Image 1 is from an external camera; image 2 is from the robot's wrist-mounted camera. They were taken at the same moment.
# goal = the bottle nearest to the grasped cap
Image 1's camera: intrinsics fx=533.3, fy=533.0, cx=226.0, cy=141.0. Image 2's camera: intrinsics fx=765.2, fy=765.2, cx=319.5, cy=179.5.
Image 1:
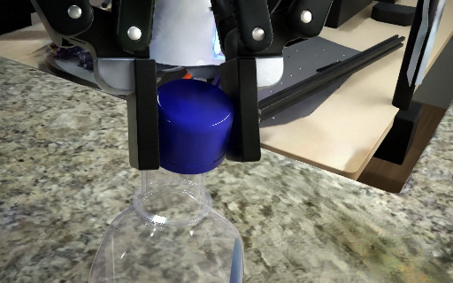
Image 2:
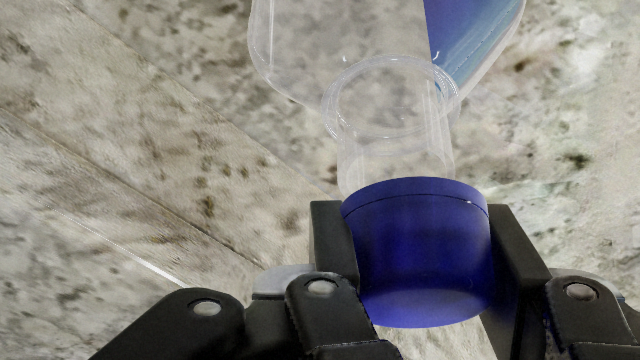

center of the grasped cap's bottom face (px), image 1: (185, 146)
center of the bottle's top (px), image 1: (174, 156)
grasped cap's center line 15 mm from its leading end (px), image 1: (190, 115)
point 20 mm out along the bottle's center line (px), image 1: (176, 110)
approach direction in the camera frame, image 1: [-0.09, 0.87, 0.49]
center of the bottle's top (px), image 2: (396, 178)
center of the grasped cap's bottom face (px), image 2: (412, 210)
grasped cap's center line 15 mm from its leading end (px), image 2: (416, 276)
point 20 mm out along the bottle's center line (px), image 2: (402, 255)
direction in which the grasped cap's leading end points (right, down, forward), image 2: [-0.01, -0.88, 0.47]
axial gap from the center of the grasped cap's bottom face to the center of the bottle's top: 6.1 mm
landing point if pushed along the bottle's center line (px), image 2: (409, 188)
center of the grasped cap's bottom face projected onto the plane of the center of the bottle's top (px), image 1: (185, 159)
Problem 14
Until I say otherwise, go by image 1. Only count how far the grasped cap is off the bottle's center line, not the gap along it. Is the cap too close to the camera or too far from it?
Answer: Too close
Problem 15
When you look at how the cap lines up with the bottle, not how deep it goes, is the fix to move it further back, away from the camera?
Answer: Yes
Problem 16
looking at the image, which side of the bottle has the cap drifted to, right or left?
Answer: right
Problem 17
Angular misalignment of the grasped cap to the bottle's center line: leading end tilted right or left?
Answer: left
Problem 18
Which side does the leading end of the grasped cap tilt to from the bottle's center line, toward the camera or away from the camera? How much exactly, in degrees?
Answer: away, 12°
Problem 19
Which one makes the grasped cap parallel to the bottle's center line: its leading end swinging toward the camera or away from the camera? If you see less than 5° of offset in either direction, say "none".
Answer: toward
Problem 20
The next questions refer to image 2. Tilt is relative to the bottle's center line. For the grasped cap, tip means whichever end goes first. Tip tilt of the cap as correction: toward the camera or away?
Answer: As correction, the tip should be tilted 12° away from the camera.
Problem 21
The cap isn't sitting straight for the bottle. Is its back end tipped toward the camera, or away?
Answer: Away
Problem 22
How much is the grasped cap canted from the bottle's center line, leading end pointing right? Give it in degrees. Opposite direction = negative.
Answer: +1
